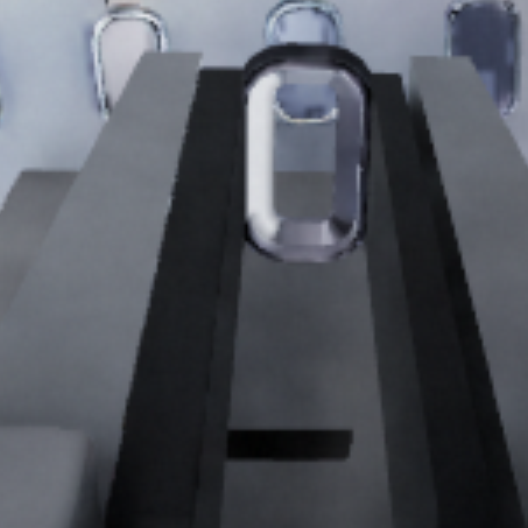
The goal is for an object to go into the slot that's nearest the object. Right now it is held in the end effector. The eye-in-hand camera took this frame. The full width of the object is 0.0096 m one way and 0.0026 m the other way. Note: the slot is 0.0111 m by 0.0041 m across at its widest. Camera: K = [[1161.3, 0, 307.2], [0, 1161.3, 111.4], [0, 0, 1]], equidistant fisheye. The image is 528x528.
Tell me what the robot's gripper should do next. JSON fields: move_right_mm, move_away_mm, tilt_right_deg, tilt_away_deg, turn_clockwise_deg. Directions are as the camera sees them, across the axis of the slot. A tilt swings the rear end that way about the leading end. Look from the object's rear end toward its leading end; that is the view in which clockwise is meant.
{"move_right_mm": -1.6, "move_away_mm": 0.0, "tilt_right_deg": -1, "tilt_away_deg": 2, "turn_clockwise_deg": -1}
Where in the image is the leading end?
[302, 259]
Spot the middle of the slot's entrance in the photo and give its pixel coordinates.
[281, 444]
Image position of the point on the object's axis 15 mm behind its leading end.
[306, 60]
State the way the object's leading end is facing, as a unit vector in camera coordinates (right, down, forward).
[-0.02, 0.92, 0.38]
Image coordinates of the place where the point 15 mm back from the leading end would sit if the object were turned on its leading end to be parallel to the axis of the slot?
[302, 57]
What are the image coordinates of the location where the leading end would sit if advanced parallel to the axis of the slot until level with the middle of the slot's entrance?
[302, 444]
